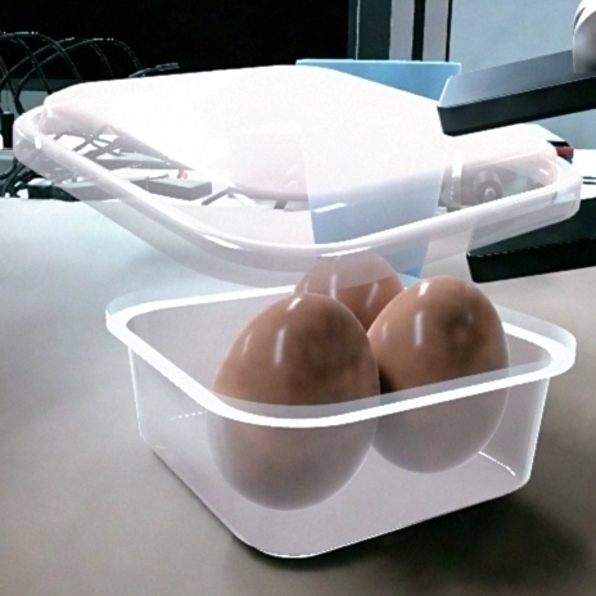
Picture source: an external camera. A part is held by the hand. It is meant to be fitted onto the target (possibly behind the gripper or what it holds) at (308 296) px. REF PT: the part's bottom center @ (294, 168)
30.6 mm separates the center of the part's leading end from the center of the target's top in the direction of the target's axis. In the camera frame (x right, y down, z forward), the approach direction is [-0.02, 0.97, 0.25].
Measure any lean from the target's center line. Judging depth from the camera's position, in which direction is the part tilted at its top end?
Toward the camera's position
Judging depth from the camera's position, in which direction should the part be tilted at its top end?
Away from the camera's position
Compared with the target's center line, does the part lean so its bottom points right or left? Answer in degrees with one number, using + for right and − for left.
-4
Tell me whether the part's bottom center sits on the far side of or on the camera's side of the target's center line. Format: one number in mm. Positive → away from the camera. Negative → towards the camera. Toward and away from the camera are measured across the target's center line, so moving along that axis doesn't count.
-3.5
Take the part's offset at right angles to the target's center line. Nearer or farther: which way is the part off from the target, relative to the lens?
Nearer
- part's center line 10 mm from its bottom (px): (298, 124)
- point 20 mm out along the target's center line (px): (310, 213)
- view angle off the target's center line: 75°
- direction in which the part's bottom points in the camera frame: [-0.08, 0.89, 0.44]
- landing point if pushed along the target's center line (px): (292, 300)
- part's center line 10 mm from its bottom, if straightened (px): (295, 122)
